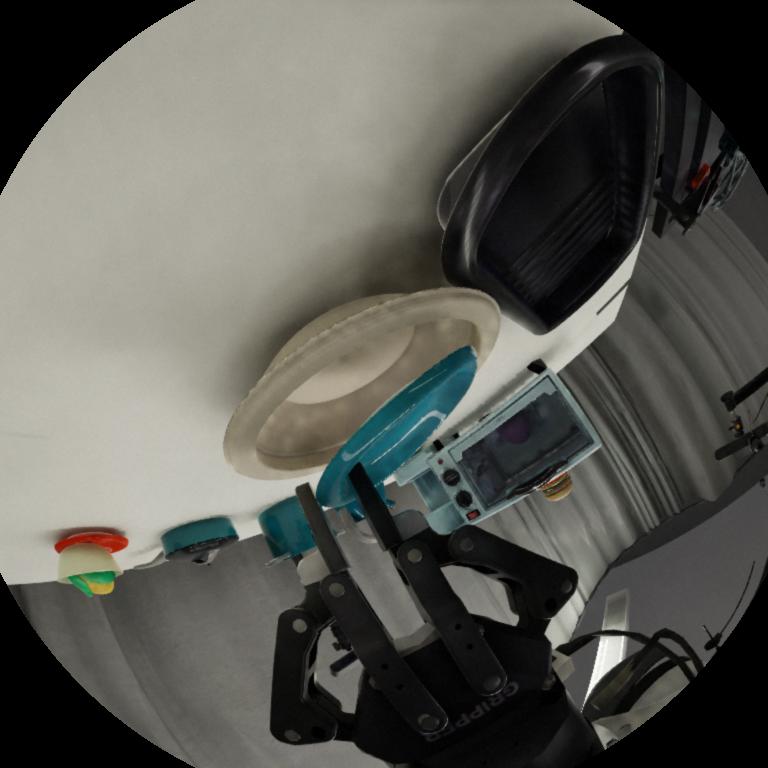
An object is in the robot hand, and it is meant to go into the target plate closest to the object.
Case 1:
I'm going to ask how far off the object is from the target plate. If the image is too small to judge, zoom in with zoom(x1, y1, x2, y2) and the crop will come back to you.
zoom(130, 130, 590, 590)
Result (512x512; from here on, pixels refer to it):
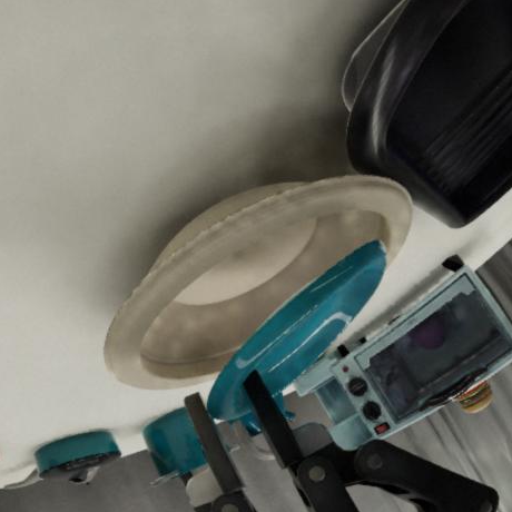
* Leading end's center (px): (291, 324)
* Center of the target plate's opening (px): (280, 311)
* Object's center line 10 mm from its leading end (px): (307, 341)
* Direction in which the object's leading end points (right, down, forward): [-0.67, -0.64, 0.37]
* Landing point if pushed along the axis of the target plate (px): (278, 302)
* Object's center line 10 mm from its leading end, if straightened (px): (303, 344)
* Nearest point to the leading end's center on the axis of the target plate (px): (292, 332)
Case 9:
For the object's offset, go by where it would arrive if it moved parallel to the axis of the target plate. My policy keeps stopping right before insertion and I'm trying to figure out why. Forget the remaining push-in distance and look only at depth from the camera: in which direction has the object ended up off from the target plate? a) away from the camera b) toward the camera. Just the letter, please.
b
